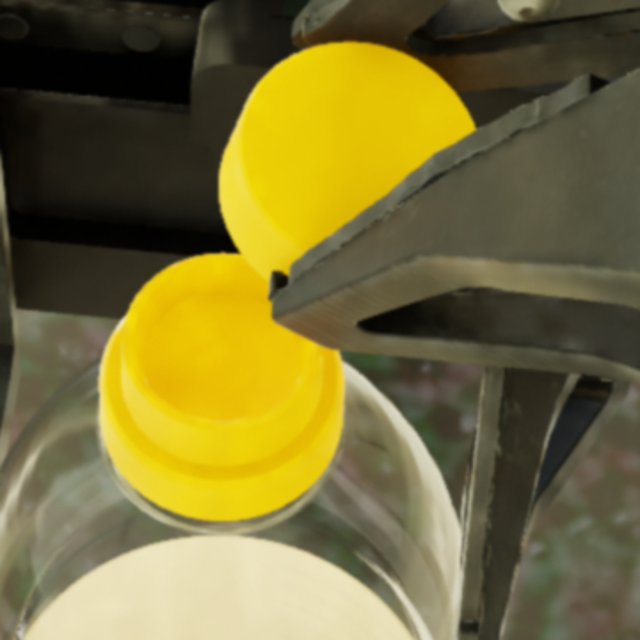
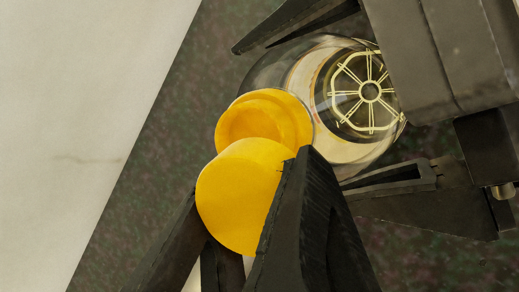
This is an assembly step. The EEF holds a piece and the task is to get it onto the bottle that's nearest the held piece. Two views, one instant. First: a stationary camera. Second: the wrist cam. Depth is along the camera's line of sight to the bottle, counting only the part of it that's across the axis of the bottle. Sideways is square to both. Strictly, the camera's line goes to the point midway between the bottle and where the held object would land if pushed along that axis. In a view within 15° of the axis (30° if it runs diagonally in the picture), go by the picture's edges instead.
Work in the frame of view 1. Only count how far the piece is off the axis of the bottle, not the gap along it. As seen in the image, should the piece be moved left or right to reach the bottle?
Left
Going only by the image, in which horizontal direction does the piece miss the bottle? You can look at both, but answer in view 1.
Rightward
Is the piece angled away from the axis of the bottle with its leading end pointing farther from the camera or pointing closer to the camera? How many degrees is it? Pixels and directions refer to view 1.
6° farther
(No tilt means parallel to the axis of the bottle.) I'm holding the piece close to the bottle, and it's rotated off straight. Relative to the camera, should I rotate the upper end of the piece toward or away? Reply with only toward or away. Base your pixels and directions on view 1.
away
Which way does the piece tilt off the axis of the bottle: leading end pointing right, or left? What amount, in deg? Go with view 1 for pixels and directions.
10° left
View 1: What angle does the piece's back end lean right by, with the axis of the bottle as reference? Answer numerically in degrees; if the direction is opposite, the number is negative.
+10
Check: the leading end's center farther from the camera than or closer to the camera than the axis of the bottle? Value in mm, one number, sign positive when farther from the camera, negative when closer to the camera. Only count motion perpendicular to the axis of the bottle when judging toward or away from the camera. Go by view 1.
+8.4
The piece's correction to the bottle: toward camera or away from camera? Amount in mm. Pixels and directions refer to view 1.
Toward camera, 8.4 mm.
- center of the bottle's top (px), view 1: (222, 338)
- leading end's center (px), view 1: (339, 195)
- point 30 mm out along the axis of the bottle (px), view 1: (221, 214)
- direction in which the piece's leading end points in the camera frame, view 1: [-0.16, 0.31, 0.94]
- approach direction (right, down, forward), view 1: [0.01, 0.43, 0.90]
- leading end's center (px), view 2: (263, 187)
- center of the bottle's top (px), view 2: (248, 141)
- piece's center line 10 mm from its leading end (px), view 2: (247, 204)
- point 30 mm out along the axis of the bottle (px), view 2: (202, 159)
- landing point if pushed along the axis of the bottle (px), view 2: (287, 170)
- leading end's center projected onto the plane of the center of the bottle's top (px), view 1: (333, 282)
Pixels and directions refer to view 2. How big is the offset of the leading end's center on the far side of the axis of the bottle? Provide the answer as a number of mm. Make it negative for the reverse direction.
-7.6
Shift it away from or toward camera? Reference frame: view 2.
Away
